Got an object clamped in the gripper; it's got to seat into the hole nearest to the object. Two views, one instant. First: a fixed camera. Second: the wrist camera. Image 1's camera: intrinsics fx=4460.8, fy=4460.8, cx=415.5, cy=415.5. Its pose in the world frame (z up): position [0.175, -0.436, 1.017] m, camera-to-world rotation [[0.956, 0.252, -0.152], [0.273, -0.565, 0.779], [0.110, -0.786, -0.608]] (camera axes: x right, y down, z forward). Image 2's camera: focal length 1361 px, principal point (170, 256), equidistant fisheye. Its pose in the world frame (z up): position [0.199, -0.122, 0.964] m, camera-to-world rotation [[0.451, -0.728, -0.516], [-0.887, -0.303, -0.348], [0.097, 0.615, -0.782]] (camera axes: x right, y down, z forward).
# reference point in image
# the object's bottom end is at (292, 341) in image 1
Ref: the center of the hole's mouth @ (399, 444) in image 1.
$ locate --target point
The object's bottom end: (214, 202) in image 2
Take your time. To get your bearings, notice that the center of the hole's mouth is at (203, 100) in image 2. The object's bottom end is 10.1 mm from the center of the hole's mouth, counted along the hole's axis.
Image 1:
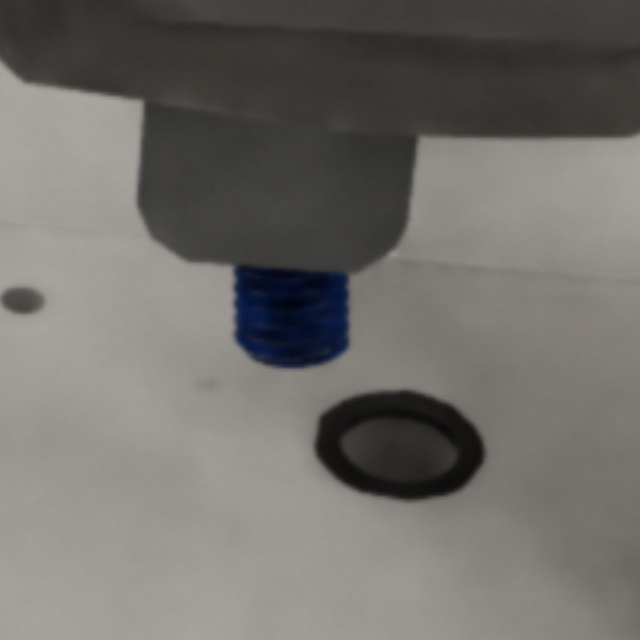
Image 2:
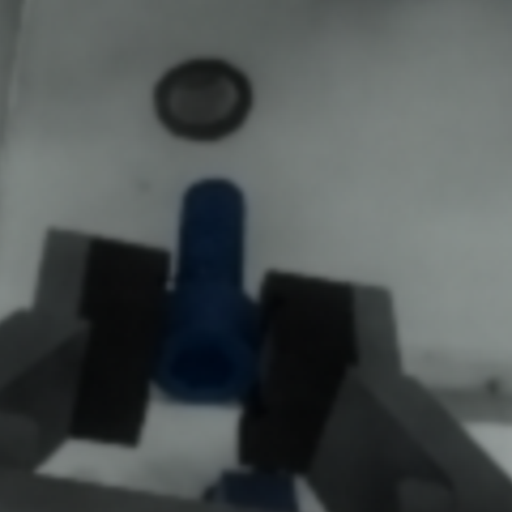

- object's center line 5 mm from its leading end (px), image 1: (290, 280)
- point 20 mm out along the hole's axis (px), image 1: (430, 225)
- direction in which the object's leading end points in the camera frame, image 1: [0.01, 0.87, 0.50]
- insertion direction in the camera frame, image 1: [-0.11, 0.79, 0.61]
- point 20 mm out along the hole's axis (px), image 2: (223, 189)
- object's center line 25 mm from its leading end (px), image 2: (205, 347)
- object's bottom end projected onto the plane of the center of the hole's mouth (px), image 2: (204, 158)
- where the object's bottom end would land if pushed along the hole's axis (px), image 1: (279, 451)

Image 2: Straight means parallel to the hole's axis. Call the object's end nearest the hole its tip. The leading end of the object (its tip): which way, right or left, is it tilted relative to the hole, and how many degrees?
Right, 10°

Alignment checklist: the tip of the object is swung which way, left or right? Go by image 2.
right

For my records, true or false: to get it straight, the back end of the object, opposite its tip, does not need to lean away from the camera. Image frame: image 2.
True

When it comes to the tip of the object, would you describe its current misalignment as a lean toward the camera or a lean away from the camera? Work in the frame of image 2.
Toward

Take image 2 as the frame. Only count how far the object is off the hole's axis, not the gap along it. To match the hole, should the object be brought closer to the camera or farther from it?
Closer

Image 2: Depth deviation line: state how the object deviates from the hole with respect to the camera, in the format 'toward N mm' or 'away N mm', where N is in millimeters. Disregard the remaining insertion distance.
away 9.0 mm

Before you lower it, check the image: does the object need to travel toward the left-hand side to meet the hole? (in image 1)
No

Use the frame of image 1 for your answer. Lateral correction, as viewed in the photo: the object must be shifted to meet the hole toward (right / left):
Right

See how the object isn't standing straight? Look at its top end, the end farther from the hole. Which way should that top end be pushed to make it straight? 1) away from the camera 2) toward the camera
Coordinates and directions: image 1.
2

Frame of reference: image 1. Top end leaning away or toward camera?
away
